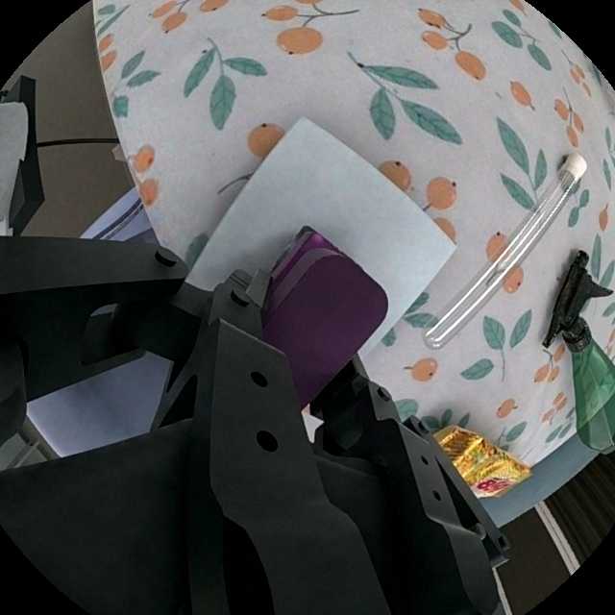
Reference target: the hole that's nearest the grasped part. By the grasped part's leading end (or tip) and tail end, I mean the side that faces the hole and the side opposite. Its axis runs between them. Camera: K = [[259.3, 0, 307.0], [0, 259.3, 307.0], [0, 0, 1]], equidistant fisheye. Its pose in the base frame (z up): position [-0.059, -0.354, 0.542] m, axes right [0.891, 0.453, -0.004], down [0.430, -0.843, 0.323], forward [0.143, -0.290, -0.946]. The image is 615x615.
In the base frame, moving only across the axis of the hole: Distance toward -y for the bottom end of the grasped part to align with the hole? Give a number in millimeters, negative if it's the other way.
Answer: -1
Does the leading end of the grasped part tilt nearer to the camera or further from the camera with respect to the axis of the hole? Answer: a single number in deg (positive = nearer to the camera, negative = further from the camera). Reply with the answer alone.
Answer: -2
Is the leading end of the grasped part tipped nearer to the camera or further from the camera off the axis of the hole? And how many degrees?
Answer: Further, 2 degrees
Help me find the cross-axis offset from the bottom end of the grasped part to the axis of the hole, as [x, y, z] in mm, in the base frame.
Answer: [-0.1, 0.5, 0.0]
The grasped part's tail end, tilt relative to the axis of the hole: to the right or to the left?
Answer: Right
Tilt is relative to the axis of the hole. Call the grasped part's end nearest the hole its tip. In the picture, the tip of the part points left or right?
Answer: left
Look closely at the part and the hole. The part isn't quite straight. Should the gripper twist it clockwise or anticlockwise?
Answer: anticlockwise
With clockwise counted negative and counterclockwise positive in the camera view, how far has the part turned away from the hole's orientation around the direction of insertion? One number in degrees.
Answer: -2°
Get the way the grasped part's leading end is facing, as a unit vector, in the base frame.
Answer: [-0.11, -0.08, -0.99]
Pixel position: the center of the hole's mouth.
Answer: (292, 302)
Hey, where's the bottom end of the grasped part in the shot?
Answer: (291, 310)
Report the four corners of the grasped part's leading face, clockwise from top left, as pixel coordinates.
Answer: (307, 229), (363, 276), (278, 378), (221, 343)
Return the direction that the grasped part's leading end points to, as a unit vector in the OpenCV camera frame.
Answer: [-0.13, -0.31, 0.94]
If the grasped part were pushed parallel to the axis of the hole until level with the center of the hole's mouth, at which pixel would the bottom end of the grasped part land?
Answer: (292, 303)
